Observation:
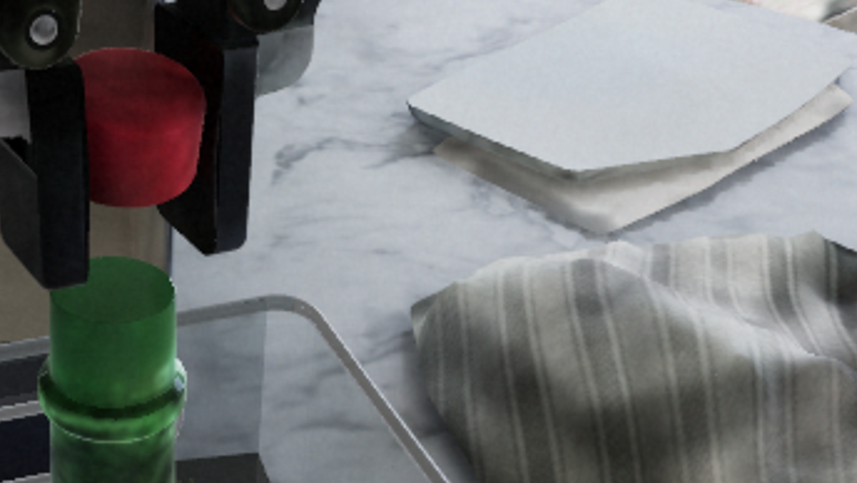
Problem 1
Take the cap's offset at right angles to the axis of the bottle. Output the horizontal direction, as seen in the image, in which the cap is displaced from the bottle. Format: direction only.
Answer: right

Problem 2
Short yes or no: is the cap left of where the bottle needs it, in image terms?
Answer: No

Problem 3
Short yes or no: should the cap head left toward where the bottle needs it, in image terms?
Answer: Yes

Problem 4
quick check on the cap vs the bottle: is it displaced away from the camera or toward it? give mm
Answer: away from the camera, 3 mm

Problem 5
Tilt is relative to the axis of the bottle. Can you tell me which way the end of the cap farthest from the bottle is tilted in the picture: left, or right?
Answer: Right

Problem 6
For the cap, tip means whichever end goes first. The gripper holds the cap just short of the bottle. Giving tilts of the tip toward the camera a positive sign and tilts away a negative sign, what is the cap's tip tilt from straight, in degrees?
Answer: -9°

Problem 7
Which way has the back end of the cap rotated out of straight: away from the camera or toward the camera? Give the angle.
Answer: Toward the camera, 9°
